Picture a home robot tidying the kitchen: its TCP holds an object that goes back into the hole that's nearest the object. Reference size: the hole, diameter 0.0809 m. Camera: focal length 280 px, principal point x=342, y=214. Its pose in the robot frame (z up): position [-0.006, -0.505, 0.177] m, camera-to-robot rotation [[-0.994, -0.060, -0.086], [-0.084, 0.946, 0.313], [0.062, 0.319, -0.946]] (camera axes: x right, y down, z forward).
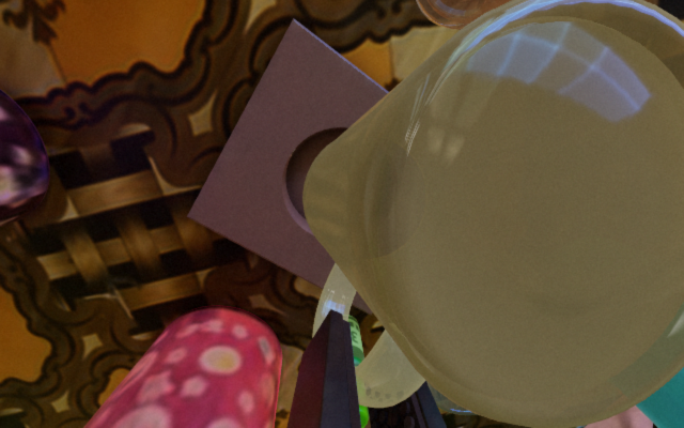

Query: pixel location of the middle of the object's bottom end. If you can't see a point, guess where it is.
x=368, y=198
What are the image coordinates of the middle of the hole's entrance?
x=340, y=188
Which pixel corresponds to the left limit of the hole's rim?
x=281, y=188
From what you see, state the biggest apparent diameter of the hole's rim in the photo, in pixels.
116 px
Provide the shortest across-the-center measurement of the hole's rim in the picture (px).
113 px
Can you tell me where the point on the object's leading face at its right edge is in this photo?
x=429, y=197
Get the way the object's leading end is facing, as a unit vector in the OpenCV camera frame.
[-0.18, -0.09, 0.98]
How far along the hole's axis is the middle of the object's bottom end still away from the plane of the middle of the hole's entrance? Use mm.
Unclear when looking along the axis: about 13 to 34 mm. A look from the side would help.
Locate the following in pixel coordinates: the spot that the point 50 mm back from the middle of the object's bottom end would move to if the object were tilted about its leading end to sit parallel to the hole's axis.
x=385, y=229
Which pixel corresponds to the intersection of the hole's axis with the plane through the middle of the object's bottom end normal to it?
x=343, y=199
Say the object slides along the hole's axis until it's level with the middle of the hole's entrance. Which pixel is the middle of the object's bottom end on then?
x=362, y=187
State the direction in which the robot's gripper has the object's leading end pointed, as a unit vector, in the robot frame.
[0.10, 0.24, -0.96]
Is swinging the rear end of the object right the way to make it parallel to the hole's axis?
no
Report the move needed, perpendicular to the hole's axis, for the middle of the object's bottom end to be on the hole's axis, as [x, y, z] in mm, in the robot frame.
[15.2, 1.7, 0.0]
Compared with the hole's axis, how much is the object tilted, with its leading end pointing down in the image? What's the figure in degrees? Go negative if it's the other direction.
13
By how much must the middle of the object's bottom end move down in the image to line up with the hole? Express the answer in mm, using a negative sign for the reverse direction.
0.4
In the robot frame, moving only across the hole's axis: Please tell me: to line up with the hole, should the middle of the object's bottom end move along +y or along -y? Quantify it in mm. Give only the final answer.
+y, 1.7 mm
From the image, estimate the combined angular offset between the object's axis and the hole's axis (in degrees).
15°
